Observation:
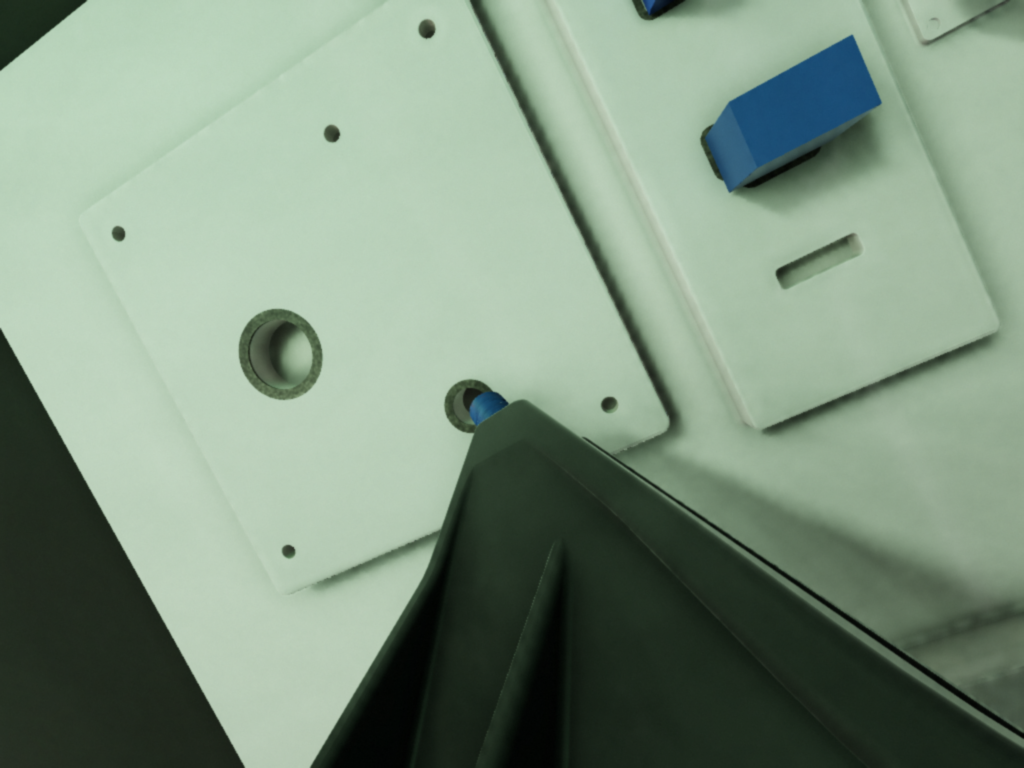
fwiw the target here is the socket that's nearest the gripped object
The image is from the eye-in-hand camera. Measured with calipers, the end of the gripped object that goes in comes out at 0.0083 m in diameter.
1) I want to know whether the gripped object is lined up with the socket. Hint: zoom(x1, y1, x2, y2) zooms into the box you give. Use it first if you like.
zoom(440, 350, 570, 480)
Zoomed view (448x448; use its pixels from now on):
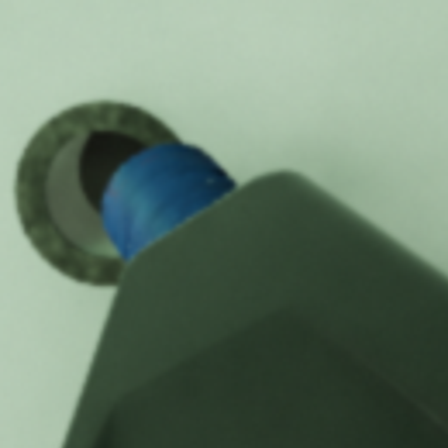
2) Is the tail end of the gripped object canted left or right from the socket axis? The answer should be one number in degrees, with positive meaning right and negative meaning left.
28
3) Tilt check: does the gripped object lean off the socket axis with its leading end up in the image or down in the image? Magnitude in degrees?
11° up
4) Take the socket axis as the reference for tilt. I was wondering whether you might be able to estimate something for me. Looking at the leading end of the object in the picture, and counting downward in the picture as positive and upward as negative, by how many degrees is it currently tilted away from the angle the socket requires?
-11°
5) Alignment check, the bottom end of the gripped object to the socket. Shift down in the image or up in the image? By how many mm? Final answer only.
1 mm down
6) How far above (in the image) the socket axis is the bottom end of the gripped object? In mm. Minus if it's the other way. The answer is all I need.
1
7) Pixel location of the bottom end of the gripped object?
(162, 200)
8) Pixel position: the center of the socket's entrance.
(106, 194)
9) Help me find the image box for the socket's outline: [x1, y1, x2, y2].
[42, 130, 170, 258]
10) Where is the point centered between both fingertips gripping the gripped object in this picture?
(313, 274)
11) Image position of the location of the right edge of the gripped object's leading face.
(224, 190)
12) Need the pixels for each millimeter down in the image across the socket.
14.5
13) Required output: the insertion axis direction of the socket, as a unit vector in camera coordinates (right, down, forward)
[0.15, -0.13, 0.98]
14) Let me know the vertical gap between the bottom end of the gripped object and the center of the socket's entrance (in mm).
8
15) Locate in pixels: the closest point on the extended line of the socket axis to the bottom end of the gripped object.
(78, 216)
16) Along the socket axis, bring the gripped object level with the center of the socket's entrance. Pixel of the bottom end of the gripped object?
(184, 180)
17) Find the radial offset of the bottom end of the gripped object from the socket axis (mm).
6
